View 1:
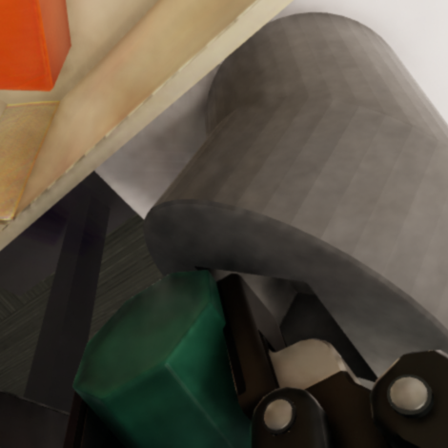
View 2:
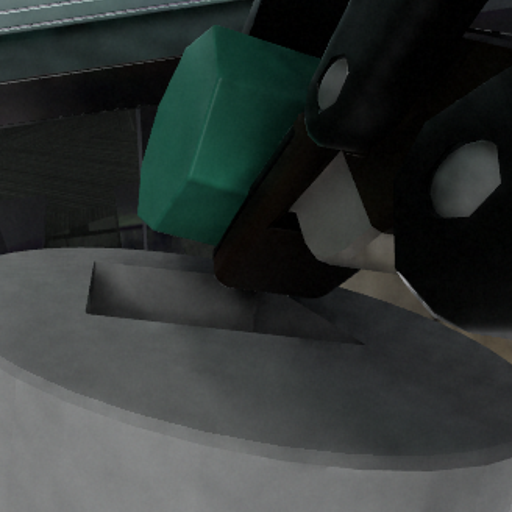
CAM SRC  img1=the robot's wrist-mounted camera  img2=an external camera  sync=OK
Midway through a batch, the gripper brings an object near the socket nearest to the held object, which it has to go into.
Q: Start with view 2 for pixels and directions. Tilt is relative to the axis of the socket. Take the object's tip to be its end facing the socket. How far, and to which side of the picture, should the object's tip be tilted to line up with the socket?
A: 10° to the right
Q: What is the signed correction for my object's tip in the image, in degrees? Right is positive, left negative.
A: 10°
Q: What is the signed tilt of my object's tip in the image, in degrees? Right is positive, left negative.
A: -10°
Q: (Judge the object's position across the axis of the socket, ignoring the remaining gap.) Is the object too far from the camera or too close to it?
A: Too far from the camera, by 9 mm.
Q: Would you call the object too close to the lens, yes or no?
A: No
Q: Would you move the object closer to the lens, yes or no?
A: Yes
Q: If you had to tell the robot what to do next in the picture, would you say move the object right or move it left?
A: I'd say move it left.
